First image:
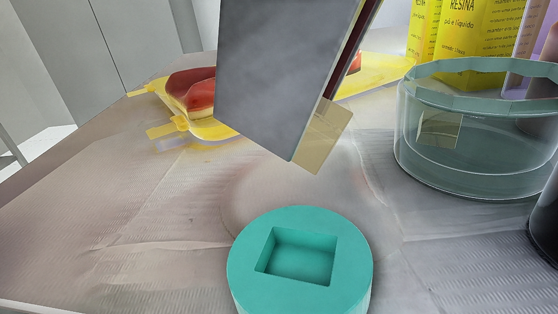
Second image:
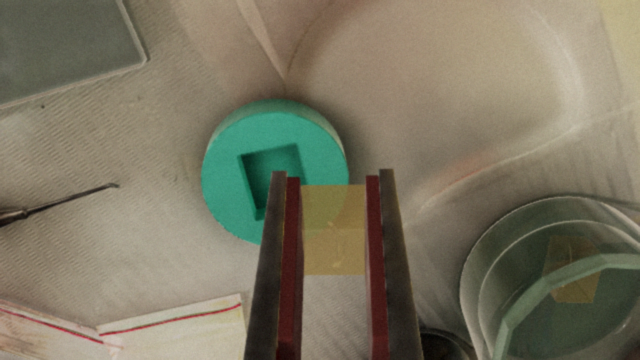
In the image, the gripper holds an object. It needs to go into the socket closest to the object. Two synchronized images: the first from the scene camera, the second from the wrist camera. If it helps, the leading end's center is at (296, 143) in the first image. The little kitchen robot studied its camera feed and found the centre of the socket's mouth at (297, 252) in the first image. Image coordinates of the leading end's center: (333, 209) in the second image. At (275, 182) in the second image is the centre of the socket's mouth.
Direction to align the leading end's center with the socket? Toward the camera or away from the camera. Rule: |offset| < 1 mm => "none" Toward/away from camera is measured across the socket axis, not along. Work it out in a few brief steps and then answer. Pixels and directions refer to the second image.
The second image: leading end at (333, 209), socket at (275, 182)
The first image: leading end at (296, 143), socket at (297, 252)
Let g be the gap along the axis, d the offset away from the second image's camera, and s the offset to the right in the second image
s ≈ 15.9 mm
In the second image it looks 6.6 mm out along the axis: 0.4 g + 0.91 d - 0.09 s = 6.6
In the first image it looks 31.8 mm out along the axis: 0.63 g - 0.37 d + 0.68 s = 31.8
Solving: g = 30.6 mm, d = -4.6 mm
Final answer: Away

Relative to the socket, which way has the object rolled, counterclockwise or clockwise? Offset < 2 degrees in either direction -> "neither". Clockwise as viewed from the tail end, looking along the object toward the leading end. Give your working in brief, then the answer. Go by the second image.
Across its leading end, its midline runs from (302, 209) to (364, 208)
Matched to the socket, that would run from (303, 212) to (364, 205)
So it's rolled about 11° clockwise
Final answer: Clockwise

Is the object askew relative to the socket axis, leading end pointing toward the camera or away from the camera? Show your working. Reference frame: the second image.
If it were straight, the object would be seen about 26° from end-on
It's seen about 52° from end-on
Its tail end leans 52 - 26 = 26° away from the camera, so its leading end points toward the camera
Final answer: Toward

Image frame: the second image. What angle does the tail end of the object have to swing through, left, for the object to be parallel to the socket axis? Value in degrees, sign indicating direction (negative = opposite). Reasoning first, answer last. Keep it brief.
Leading end at (333, 209)
10 mm back along its center line: (333, 240)
If it were straight, that would be at (336, 226)
The difference has a component of 3.1 px left
At about 4.0 px/mm, that's 3.1 / 4.0 = 0.8 mm
Its tail end leans asin(0.8 / 10) = 5° that way, so its leading end points right
Final answer: -5

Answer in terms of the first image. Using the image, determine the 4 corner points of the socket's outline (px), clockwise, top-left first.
(272, 226), (337, 236), (329, 287), (253, 270)

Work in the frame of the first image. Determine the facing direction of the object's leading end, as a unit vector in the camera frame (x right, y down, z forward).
[-0.26, 0.65, 0.71]

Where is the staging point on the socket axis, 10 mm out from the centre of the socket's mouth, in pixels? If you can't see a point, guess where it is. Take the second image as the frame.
(275, 196)

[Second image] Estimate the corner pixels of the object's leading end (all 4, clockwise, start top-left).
(300, 184), (366, 183), (363, 231), (303, 232)

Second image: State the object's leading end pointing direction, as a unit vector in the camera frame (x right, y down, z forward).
[0.00, -0.76, 0.65]

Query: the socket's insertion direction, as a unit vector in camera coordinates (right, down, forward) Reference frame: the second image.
[-0.06, -0.40, 0.92]

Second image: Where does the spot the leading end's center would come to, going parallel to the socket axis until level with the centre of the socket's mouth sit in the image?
(326, 165)

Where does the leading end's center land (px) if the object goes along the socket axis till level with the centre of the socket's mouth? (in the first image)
(303, 215)
